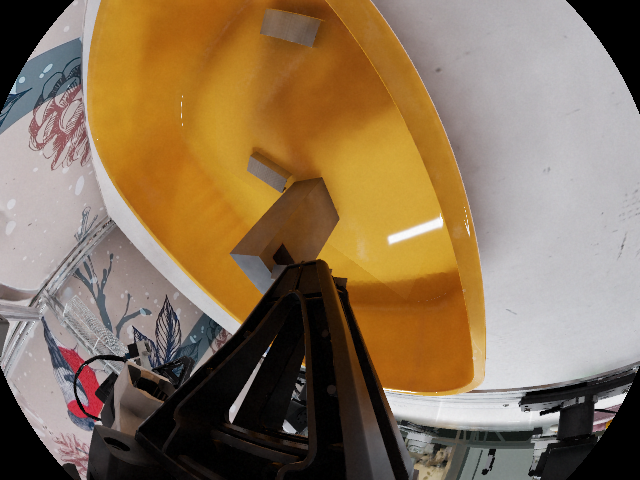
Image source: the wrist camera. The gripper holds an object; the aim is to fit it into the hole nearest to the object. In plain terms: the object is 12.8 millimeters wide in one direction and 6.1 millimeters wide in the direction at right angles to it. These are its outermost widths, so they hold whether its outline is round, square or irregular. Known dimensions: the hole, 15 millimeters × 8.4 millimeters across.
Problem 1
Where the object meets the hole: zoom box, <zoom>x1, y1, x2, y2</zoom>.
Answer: <zoom>220, 200, 360, 340</zoom>
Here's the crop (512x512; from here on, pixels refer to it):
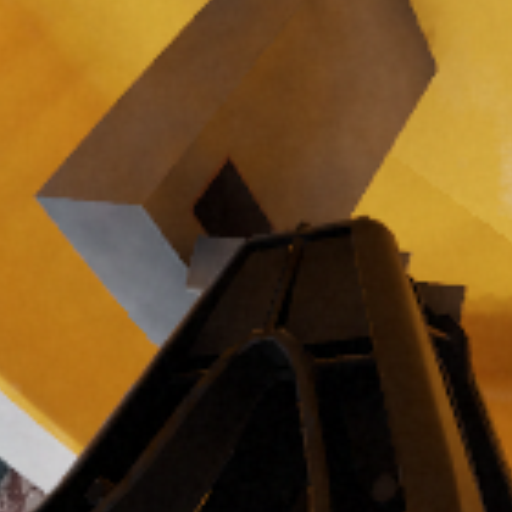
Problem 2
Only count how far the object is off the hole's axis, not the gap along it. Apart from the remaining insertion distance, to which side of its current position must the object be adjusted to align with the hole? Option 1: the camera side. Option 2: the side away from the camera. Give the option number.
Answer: 2
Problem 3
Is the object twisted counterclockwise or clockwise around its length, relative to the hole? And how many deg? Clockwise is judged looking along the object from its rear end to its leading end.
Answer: counterclockwise, 25°
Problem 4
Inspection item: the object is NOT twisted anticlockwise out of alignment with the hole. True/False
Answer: False
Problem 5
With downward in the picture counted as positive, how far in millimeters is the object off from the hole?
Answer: +6 mm
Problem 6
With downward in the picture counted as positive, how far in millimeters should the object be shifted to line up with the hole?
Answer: -6 mm
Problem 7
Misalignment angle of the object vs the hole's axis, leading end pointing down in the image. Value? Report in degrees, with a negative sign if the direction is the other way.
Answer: 1
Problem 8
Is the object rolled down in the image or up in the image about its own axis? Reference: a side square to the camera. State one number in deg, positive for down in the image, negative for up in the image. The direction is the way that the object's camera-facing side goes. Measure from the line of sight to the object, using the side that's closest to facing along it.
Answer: -11
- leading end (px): [227, 278]
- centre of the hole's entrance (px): [240, 229]
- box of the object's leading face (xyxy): [183, 235, 266, 317]
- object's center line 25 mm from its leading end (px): [422, 298]
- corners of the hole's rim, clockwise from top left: [229, 157], [285, 247], [252, 298], [190, 209]
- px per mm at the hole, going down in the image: 8.6
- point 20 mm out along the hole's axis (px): [386, 242]
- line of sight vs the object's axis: 49°
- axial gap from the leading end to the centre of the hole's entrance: 1 mm
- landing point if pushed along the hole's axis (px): [219, 276]
